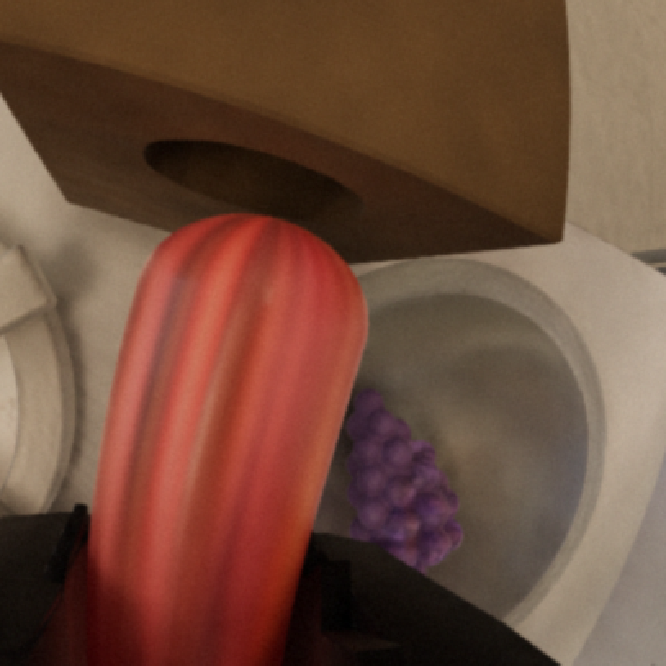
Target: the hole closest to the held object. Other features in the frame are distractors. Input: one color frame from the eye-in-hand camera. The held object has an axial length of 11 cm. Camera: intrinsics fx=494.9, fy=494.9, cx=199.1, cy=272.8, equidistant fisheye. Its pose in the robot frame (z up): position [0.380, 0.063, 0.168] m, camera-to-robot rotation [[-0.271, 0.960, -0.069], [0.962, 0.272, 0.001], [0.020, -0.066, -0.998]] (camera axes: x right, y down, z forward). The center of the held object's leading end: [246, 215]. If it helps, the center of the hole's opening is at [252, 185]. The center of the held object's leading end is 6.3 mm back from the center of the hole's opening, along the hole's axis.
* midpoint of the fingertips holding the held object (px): [190, 589]
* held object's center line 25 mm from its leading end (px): [235, 435]
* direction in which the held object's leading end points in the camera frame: [0.05, -1.00, 0.05]
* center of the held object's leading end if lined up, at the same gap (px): [240, 230]
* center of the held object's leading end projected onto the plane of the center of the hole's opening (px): [260, 164]
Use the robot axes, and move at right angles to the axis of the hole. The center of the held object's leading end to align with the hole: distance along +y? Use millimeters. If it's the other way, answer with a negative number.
0.3
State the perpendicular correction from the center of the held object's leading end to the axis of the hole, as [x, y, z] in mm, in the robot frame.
[0.0, 0.3, -10.2]
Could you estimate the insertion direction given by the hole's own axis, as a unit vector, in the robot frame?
[-1.00, 0.00, 0.00]
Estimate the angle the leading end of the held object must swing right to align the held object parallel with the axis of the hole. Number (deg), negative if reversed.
13
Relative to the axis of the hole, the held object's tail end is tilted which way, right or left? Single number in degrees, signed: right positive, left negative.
13
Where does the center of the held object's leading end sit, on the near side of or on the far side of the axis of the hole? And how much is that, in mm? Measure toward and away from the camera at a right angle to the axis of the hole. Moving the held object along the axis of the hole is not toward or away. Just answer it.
near side, 10.2 mm
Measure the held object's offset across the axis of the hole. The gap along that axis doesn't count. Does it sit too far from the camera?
No.
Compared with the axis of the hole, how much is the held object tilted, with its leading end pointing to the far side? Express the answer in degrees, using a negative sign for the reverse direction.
-2
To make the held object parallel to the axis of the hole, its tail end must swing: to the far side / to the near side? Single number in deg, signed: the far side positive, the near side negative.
-2
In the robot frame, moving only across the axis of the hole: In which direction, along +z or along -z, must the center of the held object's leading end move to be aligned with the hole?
-z
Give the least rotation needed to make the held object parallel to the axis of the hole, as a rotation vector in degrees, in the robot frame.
[0, -1, -13]
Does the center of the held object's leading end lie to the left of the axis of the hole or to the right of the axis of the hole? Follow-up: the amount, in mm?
right, 0.3 mm
